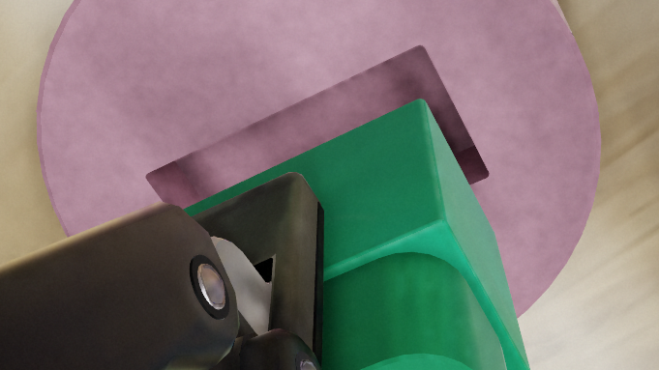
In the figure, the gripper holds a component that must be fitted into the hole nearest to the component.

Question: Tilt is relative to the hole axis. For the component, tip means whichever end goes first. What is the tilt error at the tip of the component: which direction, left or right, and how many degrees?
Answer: Left, 3°
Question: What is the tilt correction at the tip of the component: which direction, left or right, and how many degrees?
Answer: Right, 3°
